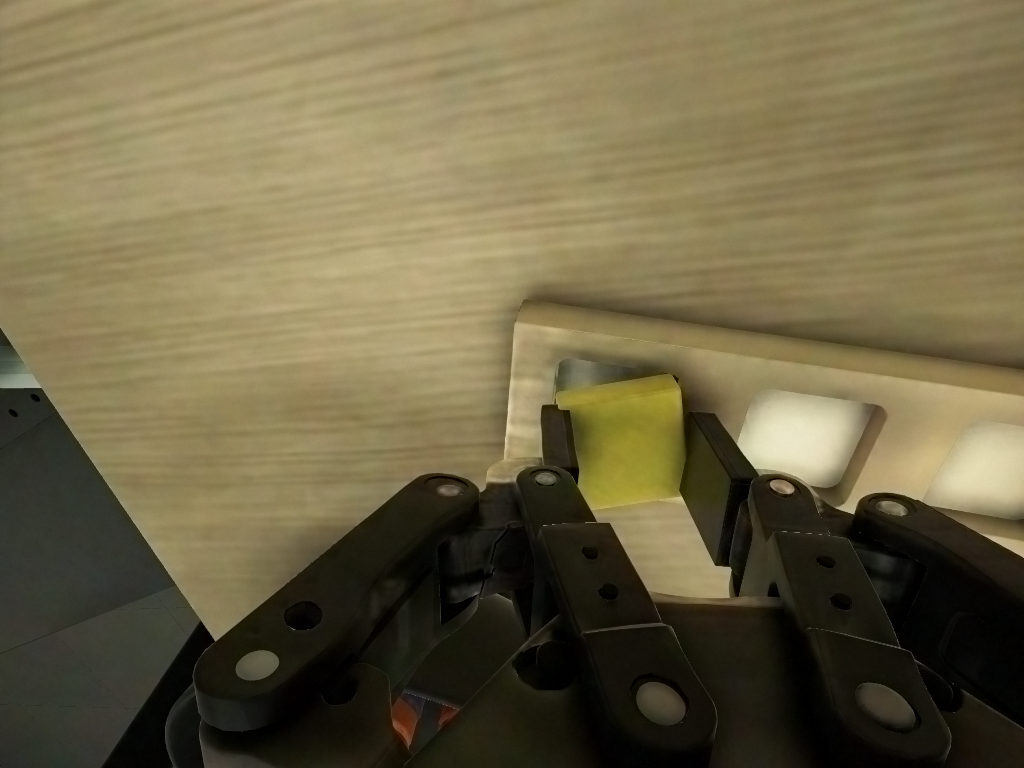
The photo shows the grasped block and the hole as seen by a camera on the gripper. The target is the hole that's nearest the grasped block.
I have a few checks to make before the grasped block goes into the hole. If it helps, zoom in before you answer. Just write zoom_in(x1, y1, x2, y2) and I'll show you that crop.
zoom_in(440, 260, 730, 550)
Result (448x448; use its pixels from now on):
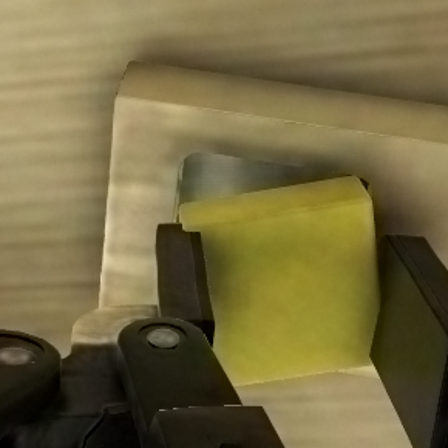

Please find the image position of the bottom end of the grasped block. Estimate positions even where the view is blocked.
(277,269)

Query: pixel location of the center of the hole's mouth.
(263,248)

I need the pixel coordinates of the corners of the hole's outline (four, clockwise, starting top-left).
(181,148), (378,179), (337,338), (161,307)

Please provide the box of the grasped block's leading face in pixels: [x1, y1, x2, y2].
[176, 172, 373, 359]

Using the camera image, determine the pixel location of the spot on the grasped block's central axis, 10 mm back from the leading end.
(286,297)

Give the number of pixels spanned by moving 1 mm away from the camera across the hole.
4.4

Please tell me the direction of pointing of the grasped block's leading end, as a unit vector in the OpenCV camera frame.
[0.00, -0.38, 0.92]

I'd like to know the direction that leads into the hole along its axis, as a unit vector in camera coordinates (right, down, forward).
[0.19, -0.55, 0.81]

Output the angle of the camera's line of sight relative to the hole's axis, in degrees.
37 degrees

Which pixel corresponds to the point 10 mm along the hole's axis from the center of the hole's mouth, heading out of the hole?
(259,282)

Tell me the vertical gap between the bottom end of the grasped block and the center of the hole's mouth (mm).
7.8 mm

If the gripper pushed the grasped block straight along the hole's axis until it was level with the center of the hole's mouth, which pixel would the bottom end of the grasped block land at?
(280,242)

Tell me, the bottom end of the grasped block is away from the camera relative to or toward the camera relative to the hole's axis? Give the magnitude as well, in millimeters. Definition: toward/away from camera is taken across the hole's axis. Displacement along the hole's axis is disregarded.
toward, 1.6 mm

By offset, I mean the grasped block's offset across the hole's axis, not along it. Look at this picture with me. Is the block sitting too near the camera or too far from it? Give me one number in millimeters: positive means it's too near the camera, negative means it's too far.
+1.6 mm

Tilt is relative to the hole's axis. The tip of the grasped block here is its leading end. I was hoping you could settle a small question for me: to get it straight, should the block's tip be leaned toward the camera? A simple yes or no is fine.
Yes

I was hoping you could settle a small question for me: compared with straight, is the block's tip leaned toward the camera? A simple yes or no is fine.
No

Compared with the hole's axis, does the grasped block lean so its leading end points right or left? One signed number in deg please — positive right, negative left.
-10

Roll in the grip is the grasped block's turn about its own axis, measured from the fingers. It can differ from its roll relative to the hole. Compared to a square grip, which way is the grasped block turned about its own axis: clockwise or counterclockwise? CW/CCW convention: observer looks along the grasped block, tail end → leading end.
counterclockwise

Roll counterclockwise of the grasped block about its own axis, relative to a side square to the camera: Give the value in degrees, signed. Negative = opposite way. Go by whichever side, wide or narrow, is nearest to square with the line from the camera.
-9

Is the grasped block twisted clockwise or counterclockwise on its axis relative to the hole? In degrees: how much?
counterclockwise, 15 degrees

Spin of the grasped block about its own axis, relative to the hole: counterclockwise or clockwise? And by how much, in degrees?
counterclockwise, 15 degrees
